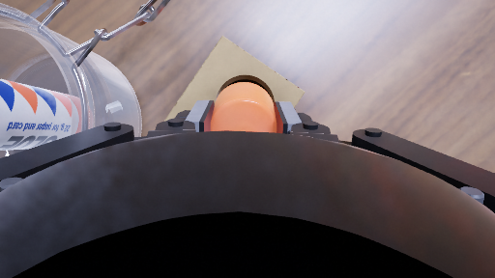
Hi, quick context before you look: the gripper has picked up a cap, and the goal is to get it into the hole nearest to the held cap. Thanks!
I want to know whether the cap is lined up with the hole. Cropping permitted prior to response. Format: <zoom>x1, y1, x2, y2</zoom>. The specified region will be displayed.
<zoom>190, 30, 320, 160</zoom>
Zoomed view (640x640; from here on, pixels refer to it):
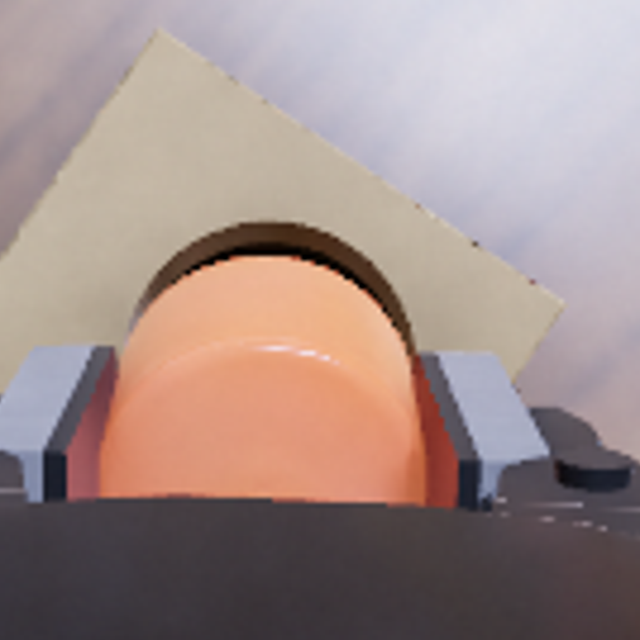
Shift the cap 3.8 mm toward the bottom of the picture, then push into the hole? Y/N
No. That move goes the wrong way. Tilt the cap's tail end 22° toward the top of the picture, pivoting on its lower end. Shift the cap 3.8 mm toward the top of the picture. Then guide it straight in.
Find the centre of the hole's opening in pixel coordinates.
(269, 366)
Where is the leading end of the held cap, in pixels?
(264, 400)
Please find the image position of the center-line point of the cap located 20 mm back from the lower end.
(262, 477)
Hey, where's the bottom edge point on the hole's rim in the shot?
(269, 512)
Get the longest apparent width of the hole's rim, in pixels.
293 px
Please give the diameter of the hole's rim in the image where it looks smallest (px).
289 px
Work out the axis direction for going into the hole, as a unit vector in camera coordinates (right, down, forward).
[-0.01, -0.01, 1.00]
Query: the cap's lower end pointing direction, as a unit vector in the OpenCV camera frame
[0.00, -0.39, 0.92]
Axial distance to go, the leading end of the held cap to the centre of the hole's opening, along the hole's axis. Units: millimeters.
Can't tell exactly when looking along the axis: probably 0 to 13 mm. A side view would help.
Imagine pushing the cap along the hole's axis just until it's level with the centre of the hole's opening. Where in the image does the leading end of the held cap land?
(265, 405)
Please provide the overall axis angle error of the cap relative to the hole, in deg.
22°
